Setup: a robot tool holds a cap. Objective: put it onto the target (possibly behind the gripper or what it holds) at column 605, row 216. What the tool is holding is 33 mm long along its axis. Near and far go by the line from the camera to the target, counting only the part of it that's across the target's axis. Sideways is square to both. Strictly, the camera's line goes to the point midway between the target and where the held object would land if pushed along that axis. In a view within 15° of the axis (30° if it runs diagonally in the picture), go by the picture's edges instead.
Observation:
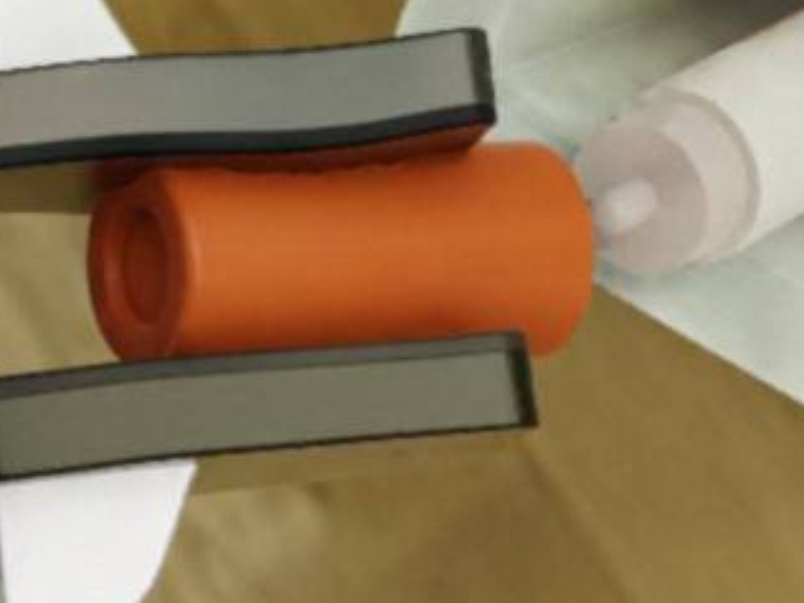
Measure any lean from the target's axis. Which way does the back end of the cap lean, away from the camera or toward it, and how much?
Away from the camera, 25 degrees.
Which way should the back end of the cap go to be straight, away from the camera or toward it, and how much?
Toward the camera, 25 degrees.
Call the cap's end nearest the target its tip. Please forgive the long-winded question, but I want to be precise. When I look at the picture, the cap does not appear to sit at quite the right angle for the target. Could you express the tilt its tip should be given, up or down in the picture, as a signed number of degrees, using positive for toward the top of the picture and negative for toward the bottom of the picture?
+18°
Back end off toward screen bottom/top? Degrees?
Toward screen top, 18°
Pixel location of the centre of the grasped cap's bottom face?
[532, 249]
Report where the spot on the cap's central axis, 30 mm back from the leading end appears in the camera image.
[171, 264]
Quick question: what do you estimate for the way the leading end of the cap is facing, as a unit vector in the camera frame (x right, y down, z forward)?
[0.82, -0.03, 0.57]
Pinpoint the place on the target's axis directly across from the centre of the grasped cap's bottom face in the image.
[534, 248]
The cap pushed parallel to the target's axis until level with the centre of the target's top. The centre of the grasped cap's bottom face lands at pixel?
[602, 217]
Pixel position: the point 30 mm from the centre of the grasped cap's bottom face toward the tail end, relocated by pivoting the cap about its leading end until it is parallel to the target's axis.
[339, 338]
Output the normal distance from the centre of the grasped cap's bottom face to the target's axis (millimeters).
0.2 mm
